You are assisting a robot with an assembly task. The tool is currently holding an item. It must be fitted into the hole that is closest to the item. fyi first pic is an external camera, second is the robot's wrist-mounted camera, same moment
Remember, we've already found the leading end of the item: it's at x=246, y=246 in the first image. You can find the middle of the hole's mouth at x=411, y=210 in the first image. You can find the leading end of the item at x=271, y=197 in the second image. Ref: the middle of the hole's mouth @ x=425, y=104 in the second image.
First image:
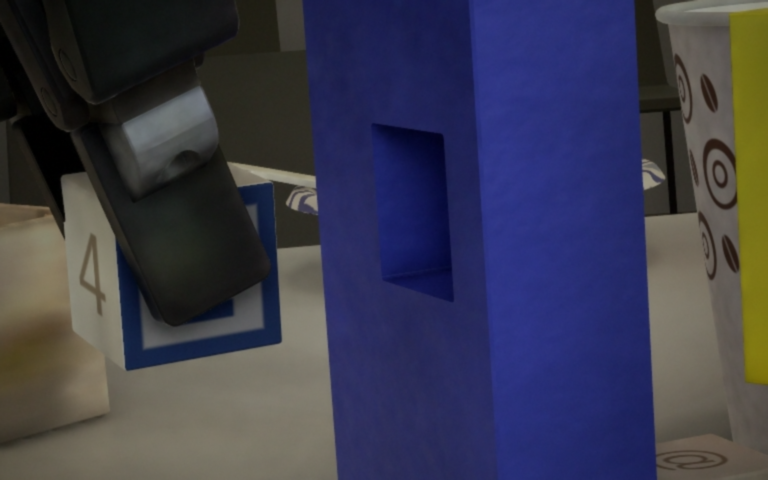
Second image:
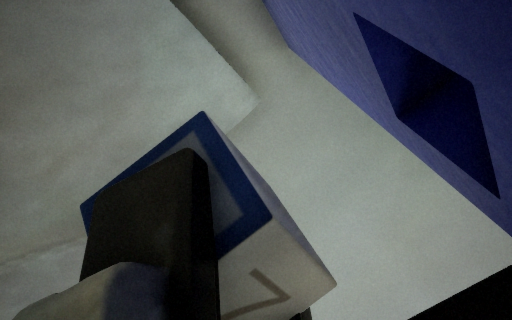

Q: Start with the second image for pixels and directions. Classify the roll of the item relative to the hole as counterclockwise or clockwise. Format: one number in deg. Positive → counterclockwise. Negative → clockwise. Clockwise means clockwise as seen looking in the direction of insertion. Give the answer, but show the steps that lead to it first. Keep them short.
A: Across its leading end, its midline runs from x=239, y=150 to x=311, y=256
Matched to the hole, that would run from x=242, y=154 to x=308, y=253
So it's rolled about 5° clockwise
=> -5
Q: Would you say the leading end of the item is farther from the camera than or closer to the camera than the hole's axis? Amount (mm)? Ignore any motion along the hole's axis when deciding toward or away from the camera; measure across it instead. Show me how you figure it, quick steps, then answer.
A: The second image: leading end at x=271, y=197, hole at x=425, y=104
The first image: leading end at x=246, y=246, hole at x=411, y=210
Let g be the gap along the axis, d the offset away from the second image's camera, and s the offset downward in the second image
s ≈ -3.5 mm
In the second image it looks 31.7 mm out along the axis: 0.95 g + 0.3 d + 0.01 s = 31.7
In the first image it looks 2.5 mm across the axis (down is positive): 0.78 d - 0.62 s = 2.5
Solving: g = 33.3 mm, d = 0.4 mm
=> 0.4 mm farther
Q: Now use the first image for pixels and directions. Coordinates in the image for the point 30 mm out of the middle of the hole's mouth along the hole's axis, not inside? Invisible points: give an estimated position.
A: x=265, y=230
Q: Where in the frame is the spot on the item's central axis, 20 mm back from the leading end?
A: x=144, y=262
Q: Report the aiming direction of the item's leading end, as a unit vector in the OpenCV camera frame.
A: [0.89, -0.14, 0.42]
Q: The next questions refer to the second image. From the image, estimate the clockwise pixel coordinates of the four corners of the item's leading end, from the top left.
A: x=202, y=107, x=269, y=185, x=339, y=286, x=273, y=216
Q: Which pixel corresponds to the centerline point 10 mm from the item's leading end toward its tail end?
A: x=229, y=229
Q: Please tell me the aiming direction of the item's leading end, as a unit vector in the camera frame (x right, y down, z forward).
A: [0.79, -0.61, -0.04]
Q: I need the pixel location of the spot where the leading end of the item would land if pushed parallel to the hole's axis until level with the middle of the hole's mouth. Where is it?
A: x=412, y=90
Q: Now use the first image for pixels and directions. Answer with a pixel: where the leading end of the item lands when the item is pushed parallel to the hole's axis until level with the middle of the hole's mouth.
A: x=407, y=224
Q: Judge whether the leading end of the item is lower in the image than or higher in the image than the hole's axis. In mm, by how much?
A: 2.5 mm lower
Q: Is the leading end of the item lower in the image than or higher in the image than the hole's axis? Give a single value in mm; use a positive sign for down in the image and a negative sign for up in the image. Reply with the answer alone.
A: 2.5
